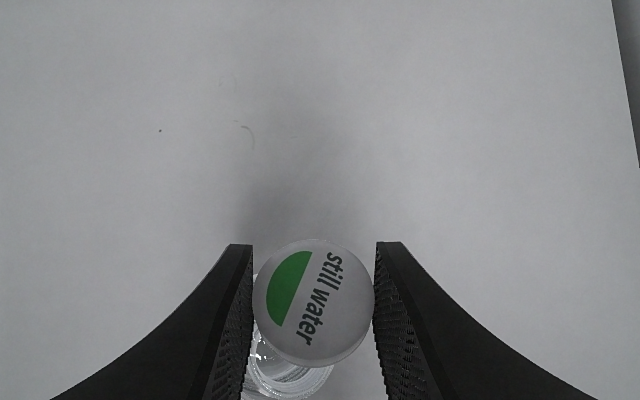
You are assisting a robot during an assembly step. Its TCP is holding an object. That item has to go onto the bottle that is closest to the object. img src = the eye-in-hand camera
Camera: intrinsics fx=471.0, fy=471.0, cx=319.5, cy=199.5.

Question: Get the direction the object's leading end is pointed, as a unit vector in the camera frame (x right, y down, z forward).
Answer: [0.00, 0.47, 0.88]
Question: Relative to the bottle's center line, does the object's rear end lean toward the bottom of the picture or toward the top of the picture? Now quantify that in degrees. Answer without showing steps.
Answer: Up, 16°
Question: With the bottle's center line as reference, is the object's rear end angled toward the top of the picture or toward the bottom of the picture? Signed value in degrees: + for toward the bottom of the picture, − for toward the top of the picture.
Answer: -16
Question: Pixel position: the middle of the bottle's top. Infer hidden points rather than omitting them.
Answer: (291, 354)
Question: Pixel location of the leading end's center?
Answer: (313, 307)
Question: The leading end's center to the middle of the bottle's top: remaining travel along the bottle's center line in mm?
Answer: Can't tell exactly from nearly end-on: about 12 to 28 mm. A side view would settle it.
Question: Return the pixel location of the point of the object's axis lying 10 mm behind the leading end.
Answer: (313, 297)
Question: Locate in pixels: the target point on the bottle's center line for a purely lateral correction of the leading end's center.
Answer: (299, 362)
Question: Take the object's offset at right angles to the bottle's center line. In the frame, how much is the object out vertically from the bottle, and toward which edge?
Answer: 14.2 mm, toward the top edge
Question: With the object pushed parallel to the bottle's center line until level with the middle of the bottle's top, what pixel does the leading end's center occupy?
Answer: (304, 306)
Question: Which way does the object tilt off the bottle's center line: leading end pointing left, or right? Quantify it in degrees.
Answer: Right, 9°
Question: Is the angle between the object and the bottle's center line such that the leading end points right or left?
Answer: Right
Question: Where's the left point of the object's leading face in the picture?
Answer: (255, 310)
